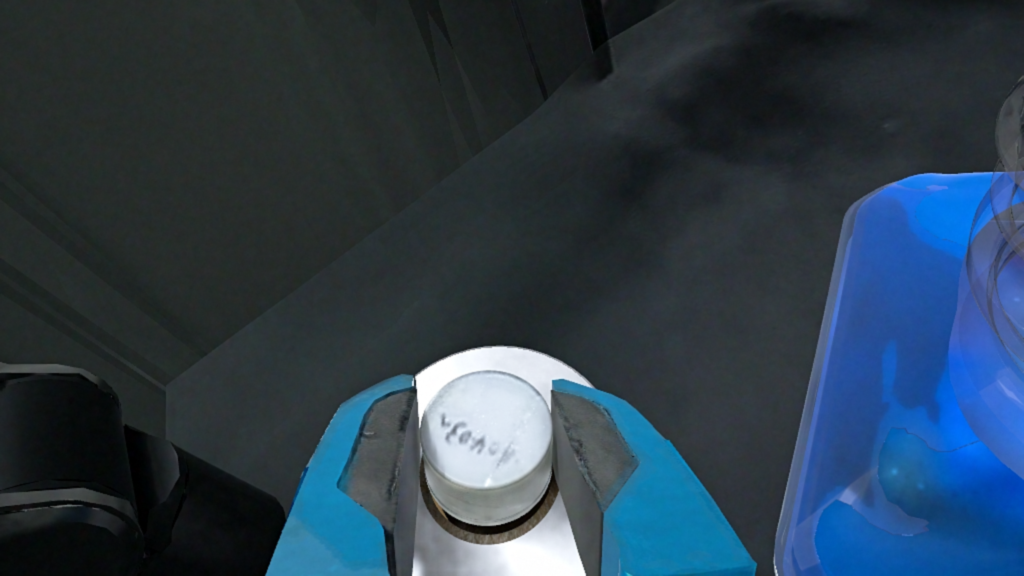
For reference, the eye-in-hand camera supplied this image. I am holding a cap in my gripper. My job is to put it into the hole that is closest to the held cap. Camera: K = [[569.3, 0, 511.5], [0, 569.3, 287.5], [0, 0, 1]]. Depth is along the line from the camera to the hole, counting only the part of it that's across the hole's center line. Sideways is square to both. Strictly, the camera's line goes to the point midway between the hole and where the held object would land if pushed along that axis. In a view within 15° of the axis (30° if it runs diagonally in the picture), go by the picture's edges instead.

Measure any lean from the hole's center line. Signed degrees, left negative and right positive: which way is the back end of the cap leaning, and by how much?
+10°

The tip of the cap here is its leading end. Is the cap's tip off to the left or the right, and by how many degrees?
The left, 10°

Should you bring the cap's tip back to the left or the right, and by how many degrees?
The right, 10°

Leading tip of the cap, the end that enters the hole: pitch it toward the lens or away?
Away
